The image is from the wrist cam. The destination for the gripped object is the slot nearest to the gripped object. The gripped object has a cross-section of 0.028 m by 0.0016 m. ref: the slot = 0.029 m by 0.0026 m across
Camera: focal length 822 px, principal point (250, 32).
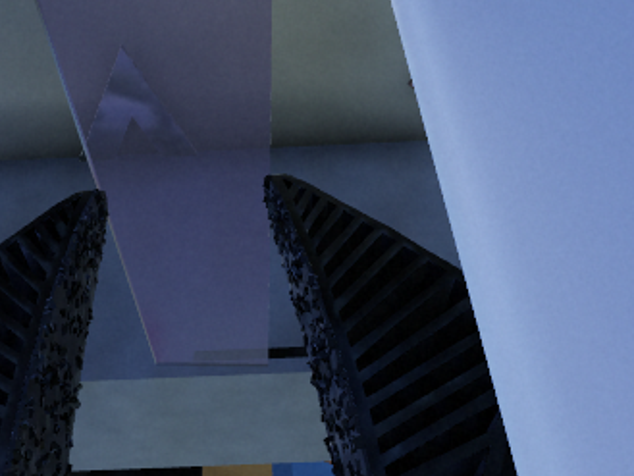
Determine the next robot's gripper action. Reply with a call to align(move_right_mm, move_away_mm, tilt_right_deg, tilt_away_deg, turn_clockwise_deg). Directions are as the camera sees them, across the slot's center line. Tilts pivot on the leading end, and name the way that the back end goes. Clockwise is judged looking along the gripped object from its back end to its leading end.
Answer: align(12.1, 2.5, -1, 13, -2)
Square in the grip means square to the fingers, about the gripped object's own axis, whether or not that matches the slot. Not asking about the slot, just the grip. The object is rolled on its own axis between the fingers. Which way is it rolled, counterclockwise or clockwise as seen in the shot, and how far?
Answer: Clockwise, 6°
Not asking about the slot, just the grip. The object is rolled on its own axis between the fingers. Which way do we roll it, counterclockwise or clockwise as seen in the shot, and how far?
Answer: Counterclockwise, 6°
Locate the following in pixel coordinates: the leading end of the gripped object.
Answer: (212, 363)
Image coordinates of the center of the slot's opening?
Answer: (259, 353)
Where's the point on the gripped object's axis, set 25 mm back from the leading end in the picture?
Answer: (206, 328)
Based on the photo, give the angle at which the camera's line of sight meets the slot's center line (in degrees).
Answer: 31
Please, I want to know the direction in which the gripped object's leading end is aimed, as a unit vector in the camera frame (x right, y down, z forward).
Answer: [0.01, 0.63, 0.78]
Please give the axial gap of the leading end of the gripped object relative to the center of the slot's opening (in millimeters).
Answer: 3
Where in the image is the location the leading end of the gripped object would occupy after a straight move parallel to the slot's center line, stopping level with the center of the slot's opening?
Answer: (213, 369)
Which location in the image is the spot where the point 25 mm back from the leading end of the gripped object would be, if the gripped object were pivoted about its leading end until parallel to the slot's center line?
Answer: (203, 305)
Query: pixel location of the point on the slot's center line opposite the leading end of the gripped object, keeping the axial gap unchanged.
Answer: (258, 347)
